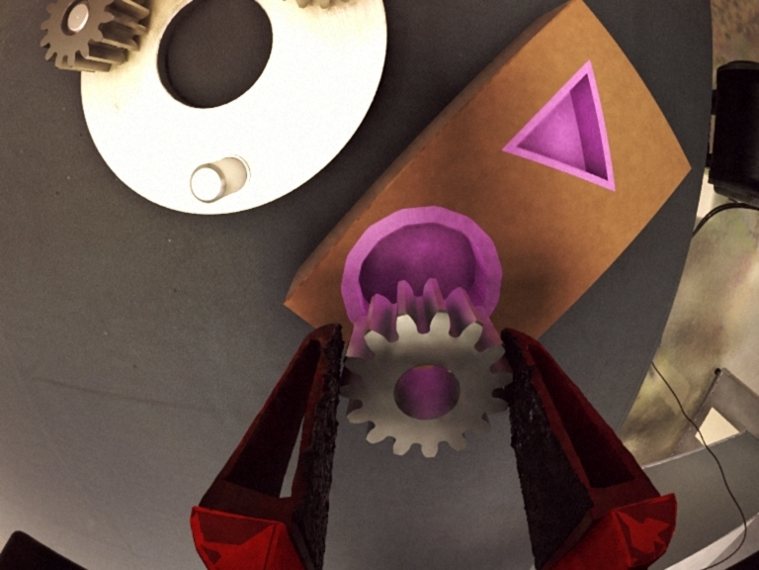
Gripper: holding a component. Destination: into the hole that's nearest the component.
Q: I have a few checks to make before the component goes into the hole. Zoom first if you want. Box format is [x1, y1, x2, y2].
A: [220, 180, 570, 530]
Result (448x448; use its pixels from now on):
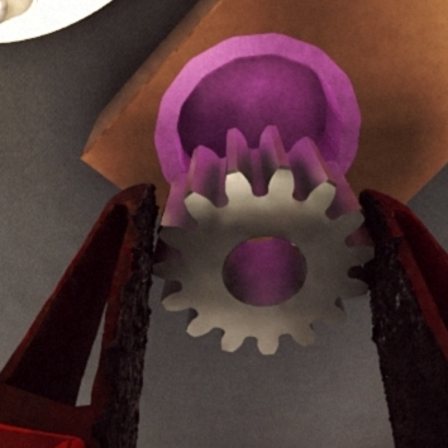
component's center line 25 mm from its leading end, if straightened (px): (276, 282)
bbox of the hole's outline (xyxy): [174, 54, 342, 210]
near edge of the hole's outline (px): (235, 58)
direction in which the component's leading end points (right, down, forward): [0.05, -0.29, 0.96]
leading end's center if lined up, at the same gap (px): (277, 180)

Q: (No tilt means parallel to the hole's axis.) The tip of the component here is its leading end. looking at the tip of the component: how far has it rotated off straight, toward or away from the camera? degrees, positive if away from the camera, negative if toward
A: +7.0°
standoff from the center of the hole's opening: 24.4 mm
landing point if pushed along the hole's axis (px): (245, 166)
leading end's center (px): (258, 212)

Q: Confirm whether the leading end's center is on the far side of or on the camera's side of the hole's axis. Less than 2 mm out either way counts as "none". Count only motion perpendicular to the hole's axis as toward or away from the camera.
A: far side

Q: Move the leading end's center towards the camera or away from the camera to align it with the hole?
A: towards
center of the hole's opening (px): (260, 137)
